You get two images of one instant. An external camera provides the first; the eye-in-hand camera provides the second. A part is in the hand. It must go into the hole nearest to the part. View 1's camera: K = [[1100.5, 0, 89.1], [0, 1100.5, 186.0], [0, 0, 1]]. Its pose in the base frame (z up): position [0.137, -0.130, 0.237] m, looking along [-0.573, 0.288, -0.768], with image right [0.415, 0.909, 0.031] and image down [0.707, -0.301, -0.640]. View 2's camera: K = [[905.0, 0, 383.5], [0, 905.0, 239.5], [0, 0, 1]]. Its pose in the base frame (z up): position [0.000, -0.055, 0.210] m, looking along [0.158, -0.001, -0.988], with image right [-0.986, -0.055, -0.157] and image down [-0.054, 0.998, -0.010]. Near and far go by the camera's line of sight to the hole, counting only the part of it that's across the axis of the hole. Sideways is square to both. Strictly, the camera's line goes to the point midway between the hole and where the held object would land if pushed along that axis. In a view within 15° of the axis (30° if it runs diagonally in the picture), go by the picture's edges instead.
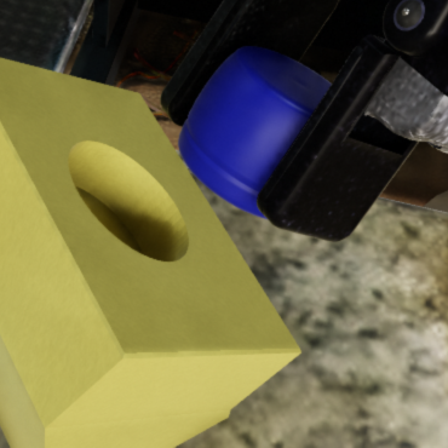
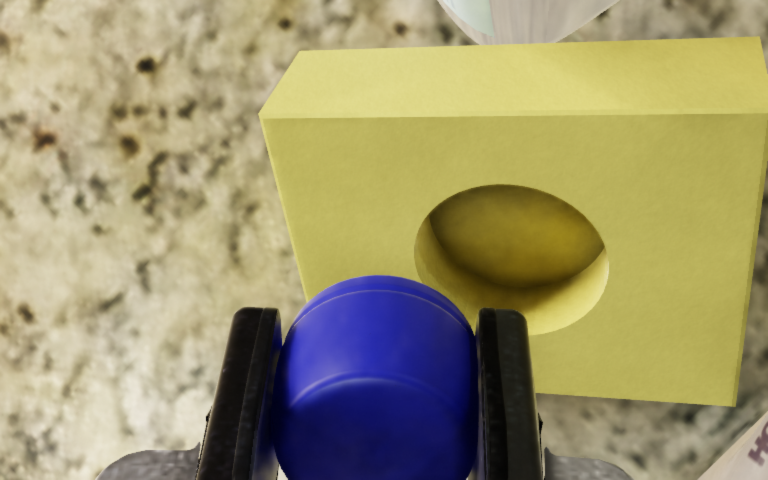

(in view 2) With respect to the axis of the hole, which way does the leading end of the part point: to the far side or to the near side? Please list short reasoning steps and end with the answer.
Leading end at (382,348)
20 mm back along its center line: (375,437)
If it were straight, that would be at (350,447)
The difference has a component of 14.1 px to the near side
At about 4.43 px/mm, that's 14.1 / 4.43 = 3.2 mm
Its tail end leans asin(3.2 / 20) = 9° that way, so its leading end points to the far side
Answer: far side
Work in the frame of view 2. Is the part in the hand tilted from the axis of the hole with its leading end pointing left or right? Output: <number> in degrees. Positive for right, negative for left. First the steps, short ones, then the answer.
Leading end at (382,348)
20 mm back along its center line: (375,437)
If it were straight, that would be at (350,447)
The difference has a component of 22.4 px right
At about 7.12 px/mm, that's 22.4 / 7.12 = 3.1 mm
Its tail end leans asin(3.1 / 20) = 9° that way, so its leading end points left
Answer: -9
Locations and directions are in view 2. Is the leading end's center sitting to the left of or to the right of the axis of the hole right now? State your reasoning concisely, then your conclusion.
Leading end at (382,348), hole at (508,264)
Gap along the axis ≈ 26.5 mm
Pushed straight in, it lands at (415,246)
Its miss has a component of 95.1 px left
Scale that way ≈ 5.6 px/mm
Offset = 95.1 / 5.6 = 17.0 mm
Answer: left
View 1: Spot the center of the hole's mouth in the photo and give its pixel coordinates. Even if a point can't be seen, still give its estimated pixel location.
(129,199)
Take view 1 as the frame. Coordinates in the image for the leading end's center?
(239,178)
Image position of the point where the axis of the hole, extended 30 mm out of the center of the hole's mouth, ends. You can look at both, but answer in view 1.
(220,109)
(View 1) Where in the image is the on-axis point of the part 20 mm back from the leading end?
(291,97)
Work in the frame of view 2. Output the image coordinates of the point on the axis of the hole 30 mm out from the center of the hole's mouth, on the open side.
(485,388)
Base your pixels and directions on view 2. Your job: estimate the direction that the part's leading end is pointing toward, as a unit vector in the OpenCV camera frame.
[0.05, -0.51, 0.86]
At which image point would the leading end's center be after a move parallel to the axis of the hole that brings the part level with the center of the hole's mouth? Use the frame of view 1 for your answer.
(154,258)
